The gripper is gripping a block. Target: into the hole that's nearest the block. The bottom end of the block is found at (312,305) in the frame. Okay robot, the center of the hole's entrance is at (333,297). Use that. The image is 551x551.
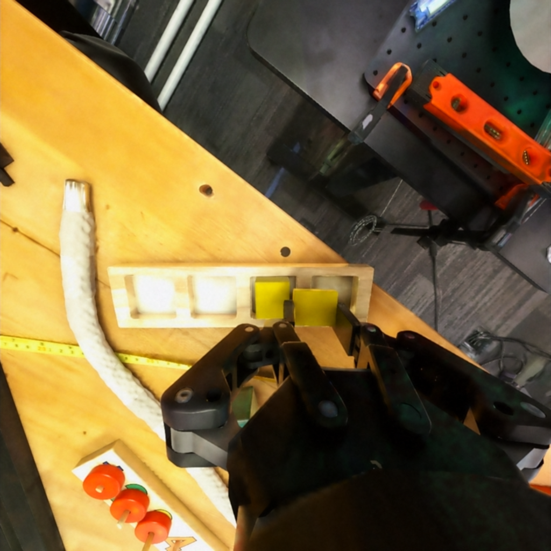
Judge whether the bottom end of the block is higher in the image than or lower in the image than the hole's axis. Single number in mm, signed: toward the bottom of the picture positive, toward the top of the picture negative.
+1.1
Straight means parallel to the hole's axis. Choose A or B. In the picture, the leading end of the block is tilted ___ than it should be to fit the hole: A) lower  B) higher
A
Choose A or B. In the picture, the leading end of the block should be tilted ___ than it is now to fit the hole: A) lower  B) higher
B
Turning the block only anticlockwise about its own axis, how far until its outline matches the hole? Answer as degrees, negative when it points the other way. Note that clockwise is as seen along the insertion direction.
+1
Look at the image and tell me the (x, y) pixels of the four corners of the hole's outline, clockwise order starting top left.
(311,275), (359,275), (354,318), (308,318)
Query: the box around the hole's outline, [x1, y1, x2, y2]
[308, 275, 359, 318]
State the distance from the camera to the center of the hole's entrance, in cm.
19.0 cm
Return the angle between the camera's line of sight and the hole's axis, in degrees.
26°
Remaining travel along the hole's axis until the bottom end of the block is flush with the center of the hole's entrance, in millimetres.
14.4 mm
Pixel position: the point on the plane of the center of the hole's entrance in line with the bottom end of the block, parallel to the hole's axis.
(309,299)
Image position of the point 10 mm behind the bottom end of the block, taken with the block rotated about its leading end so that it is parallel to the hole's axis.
(315,310)
